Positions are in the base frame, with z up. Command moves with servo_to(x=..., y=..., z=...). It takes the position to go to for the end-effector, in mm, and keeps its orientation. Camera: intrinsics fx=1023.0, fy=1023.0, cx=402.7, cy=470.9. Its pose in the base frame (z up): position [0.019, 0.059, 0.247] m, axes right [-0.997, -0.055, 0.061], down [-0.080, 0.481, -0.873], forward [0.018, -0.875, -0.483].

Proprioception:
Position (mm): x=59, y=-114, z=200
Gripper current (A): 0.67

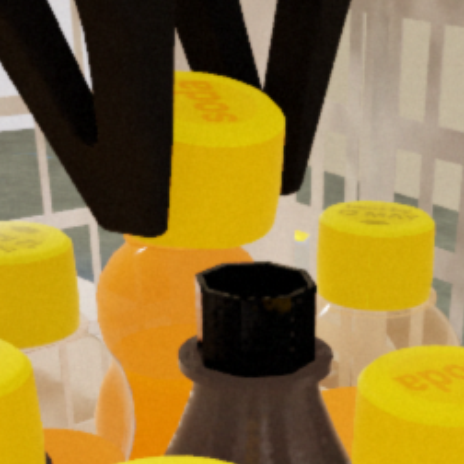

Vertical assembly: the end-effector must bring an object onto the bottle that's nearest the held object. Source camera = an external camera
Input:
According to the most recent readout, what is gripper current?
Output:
0.67 A
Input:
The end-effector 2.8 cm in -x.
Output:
servo_to(x=31, y=-114, z=200)
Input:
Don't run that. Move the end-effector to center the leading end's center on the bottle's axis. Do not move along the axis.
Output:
servo_to(x=50, y=-124, z=200)
